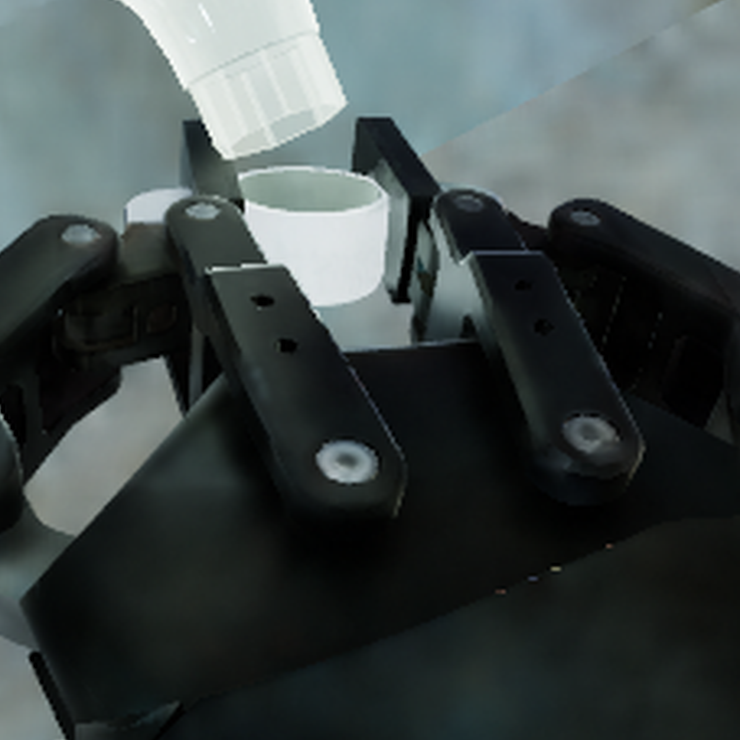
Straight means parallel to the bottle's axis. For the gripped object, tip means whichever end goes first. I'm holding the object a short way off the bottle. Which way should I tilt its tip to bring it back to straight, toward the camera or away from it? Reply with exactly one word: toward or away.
away

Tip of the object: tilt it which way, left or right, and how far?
24° to the left

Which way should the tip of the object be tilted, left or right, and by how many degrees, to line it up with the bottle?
Left, 24 degrees
